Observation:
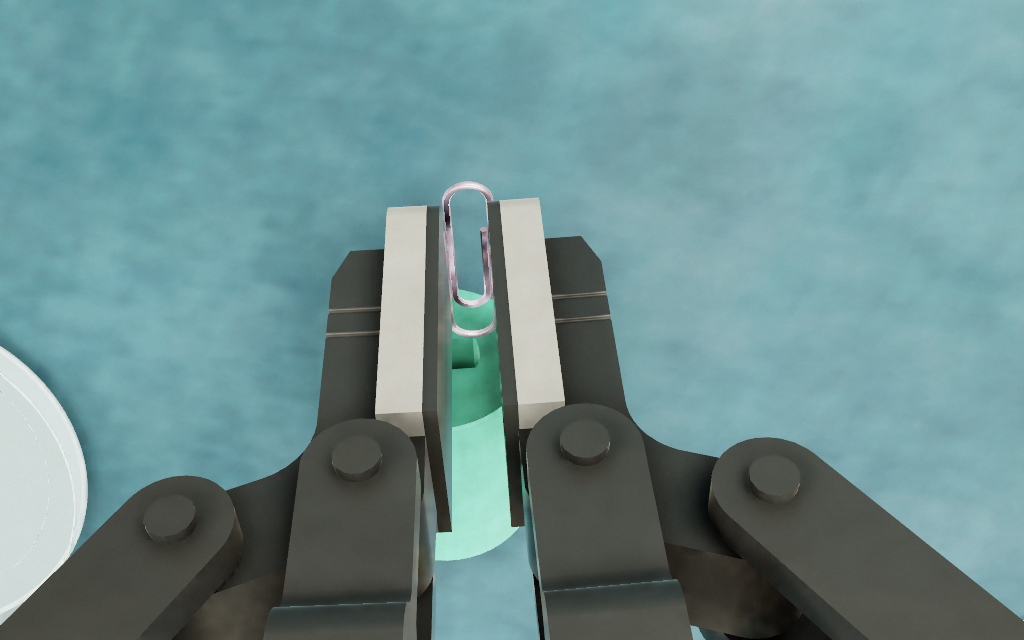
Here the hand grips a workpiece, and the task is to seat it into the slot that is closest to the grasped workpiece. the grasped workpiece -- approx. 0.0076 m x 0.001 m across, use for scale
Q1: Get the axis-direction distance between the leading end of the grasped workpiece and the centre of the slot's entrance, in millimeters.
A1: 1.4 mm
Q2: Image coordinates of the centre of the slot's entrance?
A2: (436, 355)
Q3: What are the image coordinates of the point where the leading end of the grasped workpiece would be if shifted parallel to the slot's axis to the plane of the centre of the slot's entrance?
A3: (475, 342)
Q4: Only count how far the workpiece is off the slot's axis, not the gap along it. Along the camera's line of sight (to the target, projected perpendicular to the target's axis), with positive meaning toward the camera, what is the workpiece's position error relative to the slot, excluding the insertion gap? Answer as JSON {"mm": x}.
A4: {"mm": -1.7}
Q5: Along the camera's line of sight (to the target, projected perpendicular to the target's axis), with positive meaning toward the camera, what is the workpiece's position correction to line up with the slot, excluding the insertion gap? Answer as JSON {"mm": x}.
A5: {"mm": 1.7}
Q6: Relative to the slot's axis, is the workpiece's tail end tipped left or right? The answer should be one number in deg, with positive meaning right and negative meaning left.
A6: -1
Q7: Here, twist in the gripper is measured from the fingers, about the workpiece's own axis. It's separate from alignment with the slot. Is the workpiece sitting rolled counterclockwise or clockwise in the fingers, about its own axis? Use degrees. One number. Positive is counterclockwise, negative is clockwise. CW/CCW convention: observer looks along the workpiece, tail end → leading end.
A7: 1
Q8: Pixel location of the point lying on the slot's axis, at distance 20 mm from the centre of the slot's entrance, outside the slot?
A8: (426, 254)
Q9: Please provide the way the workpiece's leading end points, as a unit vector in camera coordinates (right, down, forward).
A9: [0.04, 0.68, 0.73]
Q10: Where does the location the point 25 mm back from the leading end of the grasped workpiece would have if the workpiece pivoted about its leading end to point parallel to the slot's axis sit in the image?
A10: (467, 205)
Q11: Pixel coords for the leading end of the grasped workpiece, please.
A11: (475, 336)
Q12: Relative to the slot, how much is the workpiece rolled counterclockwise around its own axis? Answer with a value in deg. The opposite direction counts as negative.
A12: -1
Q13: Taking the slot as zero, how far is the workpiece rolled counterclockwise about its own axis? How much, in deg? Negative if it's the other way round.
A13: -1
